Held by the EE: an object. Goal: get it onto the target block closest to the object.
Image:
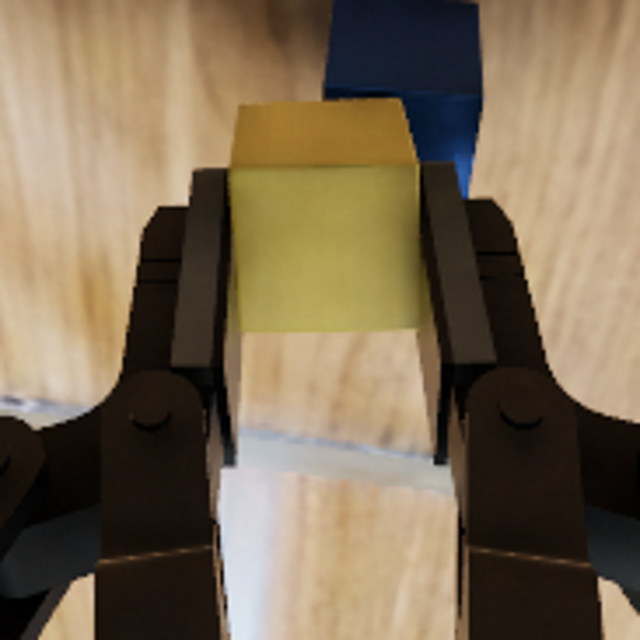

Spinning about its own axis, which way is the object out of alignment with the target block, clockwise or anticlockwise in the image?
It's out anticlockwise.

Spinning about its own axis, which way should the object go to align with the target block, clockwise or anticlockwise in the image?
It should go clockwise.

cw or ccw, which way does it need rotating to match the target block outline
cw

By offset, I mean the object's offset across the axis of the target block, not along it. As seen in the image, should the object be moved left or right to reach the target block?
Right

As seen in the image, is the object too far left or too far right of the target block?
Too far left

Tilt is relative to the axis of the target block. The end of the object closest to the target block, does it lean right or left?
It leans left.

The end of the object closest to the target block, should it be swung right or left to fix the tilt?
It should be swung right.

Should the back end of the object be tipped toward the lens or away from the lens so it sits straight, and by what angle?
Away from the lens, 23°

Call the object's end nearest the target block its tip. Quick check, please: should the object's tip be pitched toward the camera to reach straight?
Yes

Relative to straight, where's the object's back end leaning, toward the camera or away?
It's leaning toward the camera.
